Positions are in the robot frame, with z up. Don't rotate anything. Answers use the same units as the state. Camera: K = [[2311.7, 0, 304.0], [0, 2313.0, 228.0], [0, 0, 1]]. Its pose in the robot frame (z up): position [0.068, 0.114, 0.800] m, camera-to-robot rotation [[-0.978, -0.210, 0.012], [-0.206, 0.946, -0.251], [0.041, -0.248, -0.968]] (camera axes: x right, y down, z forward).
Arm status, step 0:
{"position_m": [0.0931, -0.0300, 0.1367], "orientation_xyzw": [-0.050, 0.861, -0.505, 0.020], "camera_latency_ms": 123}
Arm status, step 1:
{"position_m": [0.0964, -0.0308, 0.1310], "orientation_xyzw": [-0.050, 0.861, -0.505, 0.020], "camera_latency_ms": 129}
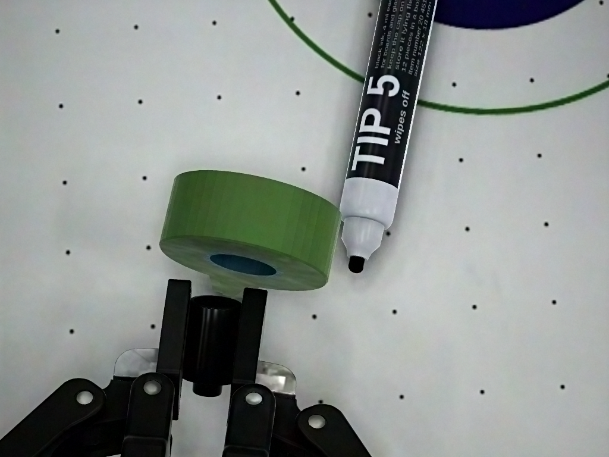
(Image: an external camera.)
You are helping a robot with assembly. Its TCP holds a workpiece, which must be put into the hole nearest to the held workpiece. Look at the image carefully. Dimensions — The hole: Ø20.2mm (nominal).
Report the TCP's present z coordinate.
0.1310

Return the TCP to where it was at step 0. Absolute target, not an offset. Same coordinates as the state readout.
[0.0931, -0.0300, 0.1367]
